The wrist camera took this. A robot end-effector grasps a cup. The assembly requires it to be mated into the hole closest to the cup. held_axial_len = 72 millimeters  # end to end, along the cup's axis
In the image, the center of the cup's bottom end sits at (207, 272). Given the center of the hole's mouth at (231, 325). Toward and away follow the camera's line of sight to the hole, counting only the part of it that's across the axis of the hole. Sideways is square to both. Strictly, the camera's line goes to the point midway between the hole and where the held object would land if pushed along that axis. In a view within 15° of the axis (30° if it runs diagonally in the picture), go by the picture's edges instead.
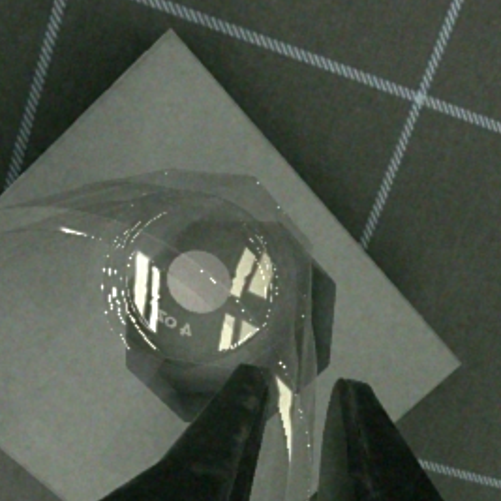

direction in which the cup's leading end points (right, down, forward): [0.27, -0.36, 0.89]
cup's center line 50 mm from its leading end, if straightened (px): (251, 346)
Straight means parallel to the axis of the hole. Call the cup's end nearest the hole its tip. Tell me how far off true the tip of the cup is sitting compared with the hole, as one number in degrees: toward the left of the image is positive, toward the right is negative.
-23°
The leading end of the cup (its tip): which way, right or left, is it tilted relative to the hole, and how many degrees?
Right, 23°
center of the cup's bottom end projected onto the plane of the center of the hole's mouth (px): (198, 257)
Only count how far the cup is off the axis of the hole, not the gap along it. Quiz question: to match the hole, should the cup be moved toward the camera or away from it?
Away from it
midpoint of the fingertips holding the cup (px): (307, 361)
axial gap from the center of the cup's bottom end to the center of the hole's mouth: 15.9 mm
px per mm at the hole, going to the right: 4.1
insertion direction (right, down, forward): [-0.12, -0.27, 0.95]
